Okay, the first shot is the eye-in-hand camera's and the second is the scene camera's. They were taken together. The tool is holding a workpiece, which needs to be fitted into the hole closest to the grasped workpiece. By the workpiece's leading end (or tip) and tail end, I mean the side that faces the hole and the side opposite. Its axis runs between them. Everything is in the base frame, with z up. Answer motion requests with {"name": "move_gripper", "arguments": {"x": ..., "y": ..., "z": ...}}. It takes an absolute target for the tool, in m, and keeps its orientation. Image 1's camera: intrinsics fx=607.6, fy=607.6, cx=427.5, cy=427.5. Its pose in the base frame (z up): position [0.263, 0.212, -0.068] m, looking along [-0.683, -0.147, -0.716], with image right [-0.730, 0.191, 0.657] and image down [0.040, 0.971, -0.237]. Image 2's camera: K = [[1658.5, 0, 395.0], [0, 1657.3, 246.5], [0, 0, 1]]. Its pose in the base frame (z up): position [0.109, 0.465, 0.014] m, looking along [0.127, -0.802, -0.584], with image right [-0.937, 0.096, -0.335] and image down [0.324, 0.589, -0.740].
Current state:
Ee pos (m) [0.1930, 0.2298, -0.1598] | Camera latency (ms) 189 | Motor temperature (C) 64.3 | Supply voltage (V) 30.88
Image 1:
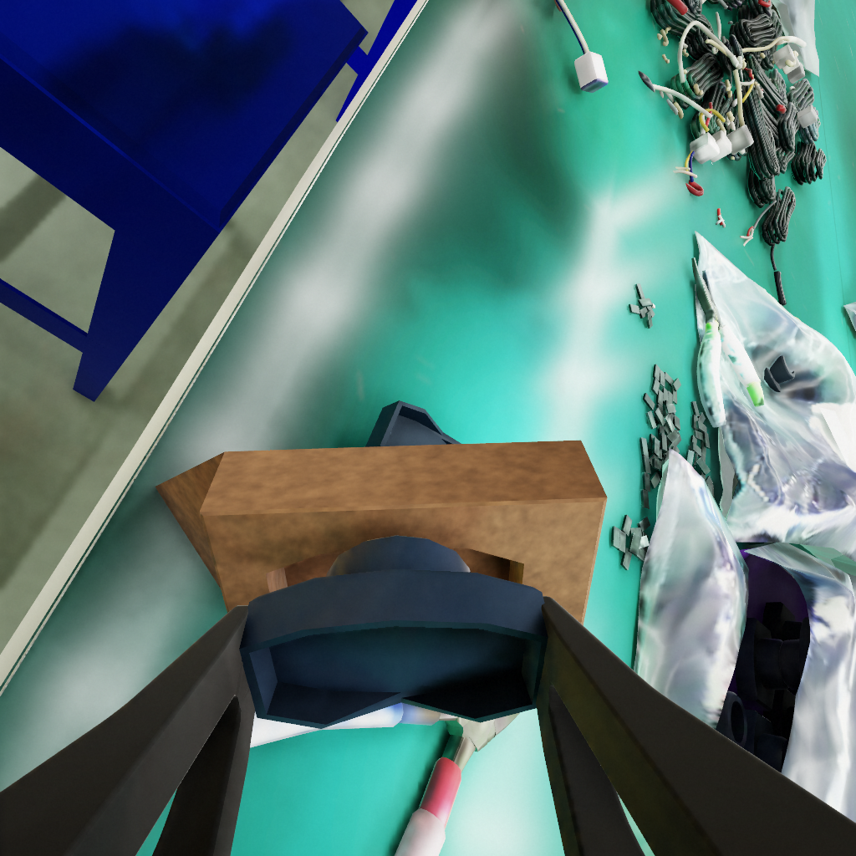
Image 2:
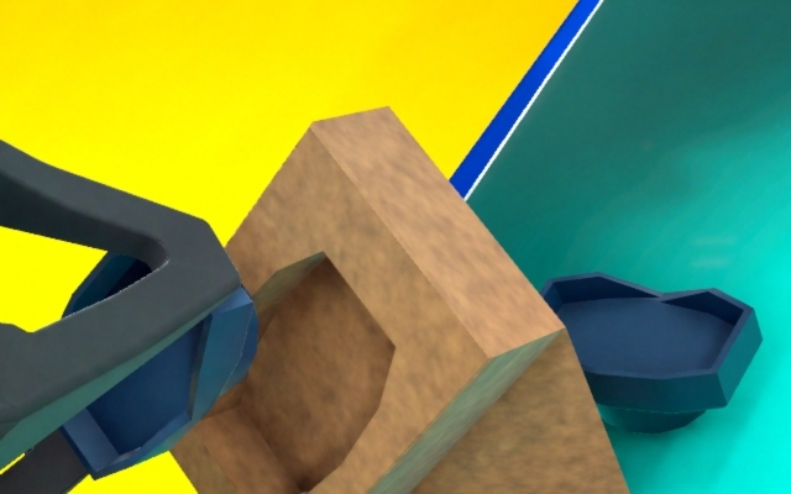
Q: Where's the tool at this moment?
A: [0.1930, 0.2298, -0.1598]

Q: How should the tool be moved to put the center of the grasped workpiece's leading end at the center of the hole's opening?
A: {"name": "move_gripper", "arguments": {"x": 0.1841, "y": 0.2375, "z": -0.1733}}
